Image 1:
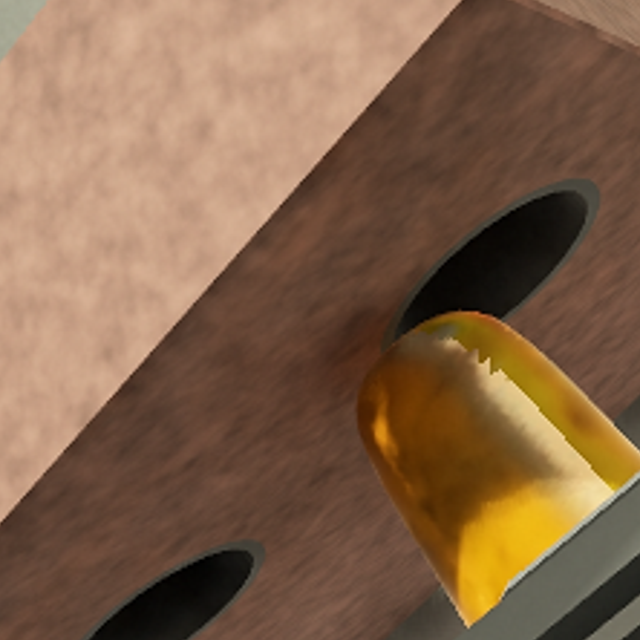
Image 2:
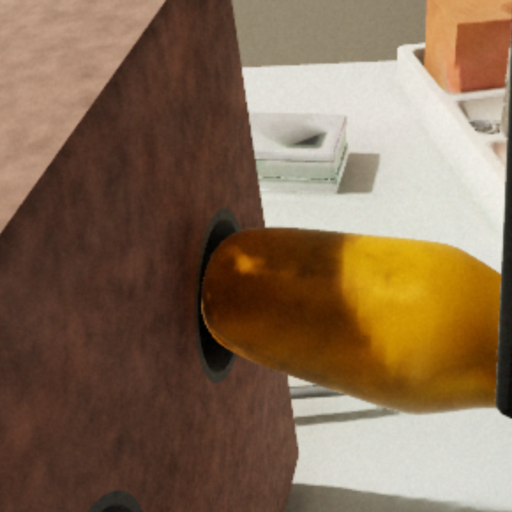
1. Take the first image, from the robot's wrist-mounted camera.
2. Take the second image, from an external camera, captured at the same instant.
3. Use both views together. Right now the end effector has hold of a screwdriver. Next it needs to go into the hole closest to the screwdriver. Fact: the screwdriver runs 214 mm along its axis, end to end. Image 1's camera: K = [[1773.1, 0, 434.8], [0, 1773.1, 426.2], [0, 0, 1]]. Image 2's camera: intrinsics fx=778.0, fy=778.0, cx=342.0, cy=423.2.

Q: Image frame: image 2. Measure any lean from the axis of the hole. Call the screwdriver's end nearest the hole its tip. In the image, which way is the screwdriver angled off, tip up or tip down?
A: Tip up
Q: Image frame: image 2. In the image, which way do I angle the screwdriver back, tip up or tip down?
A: Tip down
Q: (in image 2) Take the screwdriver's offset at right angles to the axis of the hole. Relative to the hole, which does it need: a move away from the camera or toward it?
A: away
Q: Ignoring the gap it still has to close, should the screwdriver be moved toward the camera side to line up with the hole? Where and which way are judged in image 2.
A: No
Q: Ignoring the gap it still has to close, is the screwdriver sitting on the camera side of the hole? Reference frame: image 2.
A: Yes
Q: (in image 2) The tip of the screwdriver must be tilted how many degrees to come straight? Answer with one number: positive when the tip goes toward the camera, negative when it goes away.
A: -3°
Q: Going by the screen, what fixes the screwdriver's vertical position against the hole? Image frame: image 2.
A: Bring it lower
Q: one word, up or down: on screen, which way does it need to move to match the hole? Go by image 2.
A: down
